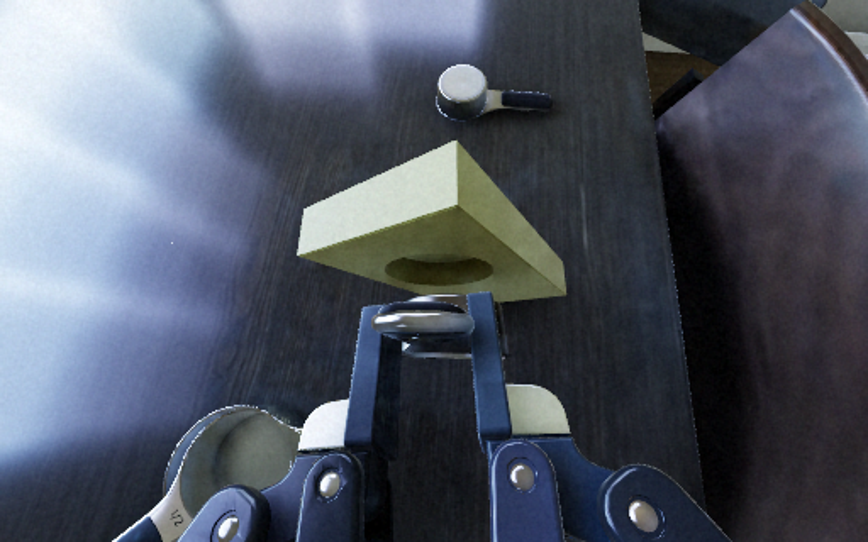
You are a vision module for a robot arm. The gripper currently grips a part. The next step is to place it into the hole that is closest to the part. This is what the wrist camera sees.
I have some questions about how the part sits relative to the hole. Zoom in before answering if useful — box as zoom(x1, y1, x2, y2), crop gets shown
zoom(340, 180, 590, 430)
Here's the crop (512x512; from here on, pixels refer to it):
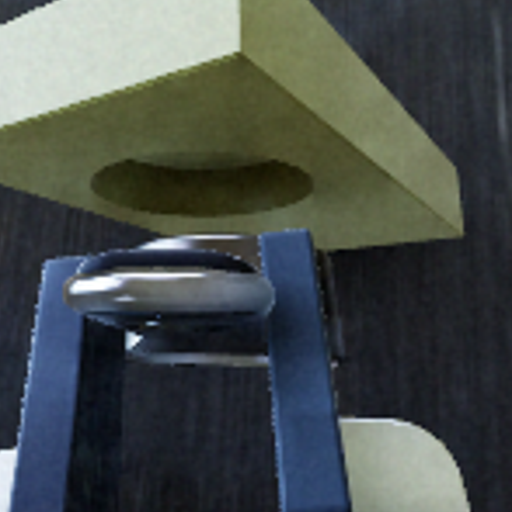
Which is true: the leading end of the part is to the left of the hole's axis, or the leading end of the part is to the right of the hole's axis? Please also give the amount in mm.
Right, 6 mm
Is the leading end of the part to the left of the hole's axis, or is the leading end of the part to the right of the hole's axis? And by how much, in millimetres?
Right, 6 mm
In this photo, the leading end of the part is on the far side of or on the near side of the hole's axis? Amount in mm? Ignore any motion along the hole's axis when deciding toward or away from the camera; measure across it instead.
Hard to tell from this view: probably between 12 mm to the near side and 2 mm to the far side. A closer look or another angle would help.
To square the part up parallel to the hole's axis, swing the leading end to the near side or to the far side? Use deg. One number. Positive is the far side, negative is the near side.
-1
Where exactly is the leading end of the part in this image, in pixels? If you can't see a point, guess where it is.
(221, 256)
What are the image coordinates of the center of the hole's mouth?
(201, 189)
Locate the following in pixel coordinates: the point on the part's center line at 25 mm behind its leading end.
(221, 350)
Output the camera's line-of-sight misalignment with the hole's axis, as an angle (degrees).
73°
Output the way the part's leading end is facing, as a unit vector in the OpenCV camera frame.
[0.02, -0.95, 0.31]
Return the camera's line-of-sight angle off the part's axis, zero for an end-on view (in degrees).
78°
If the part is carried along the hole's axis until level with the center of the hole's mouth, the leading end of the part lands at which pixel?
(221, 186)
